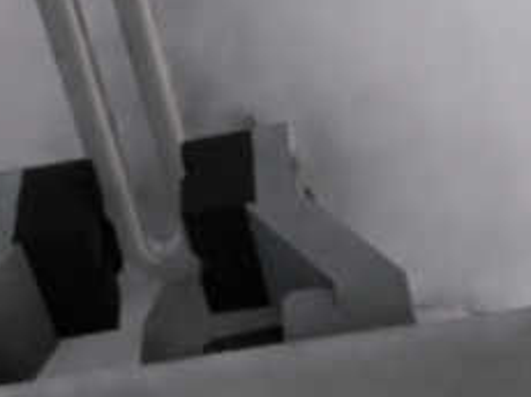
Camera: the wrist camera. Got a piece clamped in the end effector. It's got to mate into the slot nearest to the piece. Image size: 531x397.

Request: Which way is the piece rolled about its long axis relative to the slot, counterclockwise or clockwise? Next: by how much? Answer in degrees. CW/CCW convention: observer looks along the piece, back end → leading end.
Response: 10 deg counterclockwise
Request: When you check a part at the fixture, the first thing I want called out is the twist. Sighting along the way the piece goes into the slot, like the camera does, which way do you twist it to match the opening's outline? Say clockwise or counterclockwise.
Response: clockwise
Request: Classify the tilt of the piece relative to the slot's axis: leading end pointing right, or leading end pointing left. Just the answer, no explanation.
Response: left
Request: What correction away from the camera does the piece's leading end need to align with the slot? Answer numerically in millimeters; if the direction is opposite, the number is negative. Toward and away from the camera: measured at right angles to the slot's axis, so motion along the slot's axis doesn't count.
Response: -10.5
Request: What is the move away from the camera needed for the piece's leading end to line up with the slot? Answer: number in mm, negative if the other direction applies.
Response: -10.5
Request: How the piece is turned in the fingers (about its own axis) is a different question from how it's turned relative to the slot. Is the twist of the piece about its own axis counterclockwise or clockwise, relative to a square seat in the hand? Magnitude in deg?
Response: 10 deg counterclockwise
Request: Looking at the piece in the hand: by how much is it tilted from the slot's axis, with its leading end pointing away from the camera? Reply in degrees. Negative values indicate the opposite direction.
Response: 5
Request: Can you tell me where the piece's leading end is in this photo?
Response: [176, 274]
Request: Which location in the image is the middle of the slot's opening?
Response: [257, 342]
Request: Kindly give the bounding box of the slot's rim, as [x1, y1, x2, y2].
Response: [202, 317, 313, 366]
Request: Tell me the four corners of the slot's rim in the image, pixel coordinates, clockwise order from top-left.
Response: [203, 340], [311, 317], [313, 343], [202, 366]
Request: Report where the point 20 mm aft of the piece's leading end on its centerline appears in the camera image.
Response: [143, 164]
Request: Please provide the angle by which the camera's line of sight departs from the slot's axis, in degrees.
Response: 51
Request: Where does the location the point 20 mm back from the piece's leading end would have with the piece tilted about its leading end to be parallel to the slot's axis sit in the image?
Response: [134, 159]
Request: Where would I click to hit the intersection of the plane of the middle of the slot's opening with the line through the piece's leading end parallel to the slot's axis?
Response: [191, 316]
